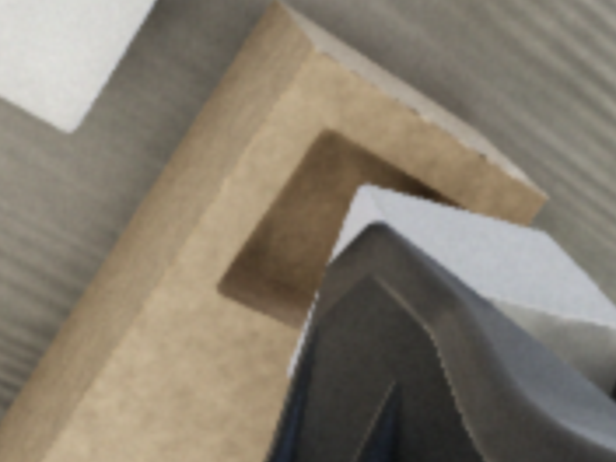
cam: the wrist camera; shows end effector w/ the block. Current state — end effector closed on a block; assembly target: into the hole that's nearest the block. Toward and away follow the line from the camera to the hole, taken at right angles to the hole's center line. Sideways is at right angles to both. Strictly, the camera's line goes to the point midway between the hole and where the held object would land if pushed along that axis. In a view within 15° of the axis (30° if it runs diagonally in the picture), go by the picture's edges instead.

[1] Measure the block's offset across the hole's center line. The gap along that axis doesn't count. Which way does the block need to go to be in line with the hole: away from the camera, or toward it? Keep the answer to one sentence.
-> It needs to go toward the camera.
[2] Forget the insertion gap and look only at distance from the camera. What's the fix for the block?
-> Move it toward the camera.
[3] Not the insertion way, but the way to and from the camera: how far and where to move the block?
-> 2.7 mm closer to the camera
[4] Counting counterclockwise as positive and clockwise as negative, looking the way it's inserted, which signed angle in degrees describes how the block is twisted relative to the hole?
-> 14°
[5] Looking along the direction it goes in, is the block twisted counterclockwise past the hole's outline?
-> Yes.
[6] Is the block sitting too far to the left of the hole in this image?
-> No
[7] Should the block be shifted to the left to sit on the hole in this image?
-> Yes
